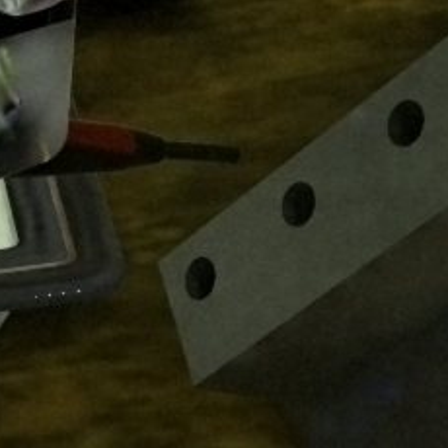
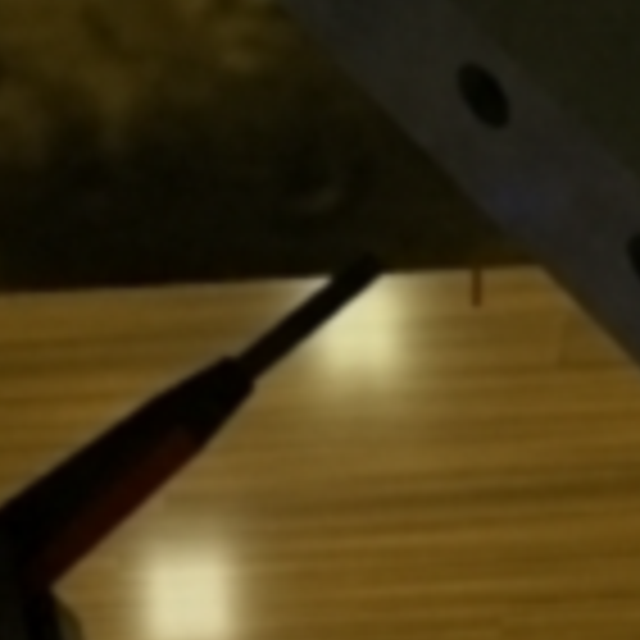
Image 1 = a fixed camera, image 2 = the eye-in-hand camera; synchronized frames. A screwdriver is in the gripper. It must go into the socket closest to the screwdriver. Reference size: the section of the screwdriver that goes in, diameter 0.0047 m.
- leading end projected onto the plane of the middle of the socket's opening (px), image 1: (325, 176)
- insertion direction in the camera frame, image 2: [0.77, -0.62, 0.16]
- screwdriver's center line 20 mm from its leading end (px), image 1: (139, 147)
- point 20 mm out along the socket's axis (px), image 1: (207, 184)
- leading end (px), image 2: (374, 262)
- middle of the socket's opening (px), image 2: (483, 96)
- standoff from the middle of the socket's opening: 20 mm
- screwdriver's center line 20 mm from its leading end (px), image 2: (211, 398)

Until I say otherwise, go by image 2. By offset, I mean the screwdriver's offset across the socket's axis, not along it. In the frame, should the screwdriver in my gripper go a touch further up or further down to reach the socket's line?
up

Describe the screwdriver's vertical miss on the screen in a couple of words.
Too far down
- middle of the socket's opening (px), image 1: (298, 204)

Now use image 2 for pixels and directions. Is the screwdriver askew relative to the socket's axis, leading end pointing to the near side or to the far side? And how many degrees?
7 deg to the near side

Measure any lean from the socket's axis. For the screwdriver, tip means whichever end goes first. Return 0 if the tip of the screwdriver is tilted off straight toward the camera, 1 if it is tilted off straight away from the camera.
0

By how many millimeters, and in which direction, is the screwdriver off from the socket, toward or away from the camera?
3 mm toward the camera

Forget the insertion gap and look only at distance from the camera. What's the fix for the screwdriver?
Move it away from the camera.
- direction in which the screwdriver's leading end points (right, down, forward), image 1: [0.75, 0.00, 0.66]
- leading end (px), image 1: (233, 154)
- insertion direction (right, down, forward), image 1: [0.78, 0.12, 0.62]
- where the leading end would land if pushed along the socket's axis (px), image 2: (533, 137)

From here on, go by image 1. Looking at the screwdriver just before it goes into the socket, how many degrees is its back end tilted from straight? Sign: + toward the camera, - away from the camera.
+4°

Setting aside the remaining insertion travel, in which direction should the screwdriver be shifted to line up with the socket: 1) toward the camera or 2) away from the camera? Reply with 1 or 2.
2
